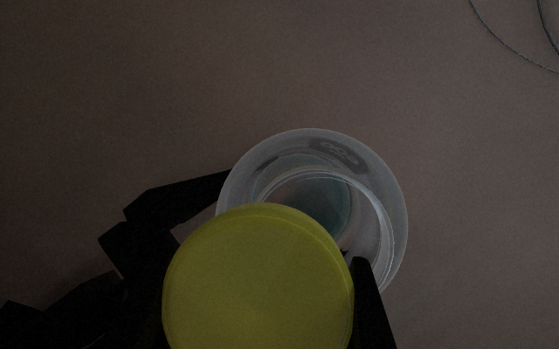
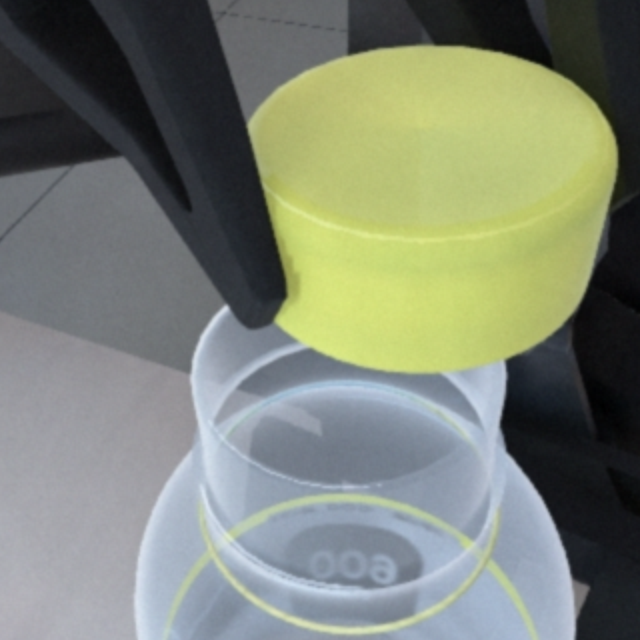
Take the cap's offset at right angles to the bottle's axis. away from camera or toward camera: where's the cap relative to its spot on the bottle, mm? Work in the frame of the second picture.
away from camera, 15.7 mm
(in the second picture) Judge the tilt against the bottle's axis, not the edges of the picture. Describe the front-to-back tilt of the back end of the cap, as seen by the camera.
Leaning away from the camera
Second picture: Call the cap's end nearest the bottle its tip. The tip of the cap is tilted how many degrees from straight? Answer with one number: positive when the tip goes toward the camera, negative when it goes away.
+2°
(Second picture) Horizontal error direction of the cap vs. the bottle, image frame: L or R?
R
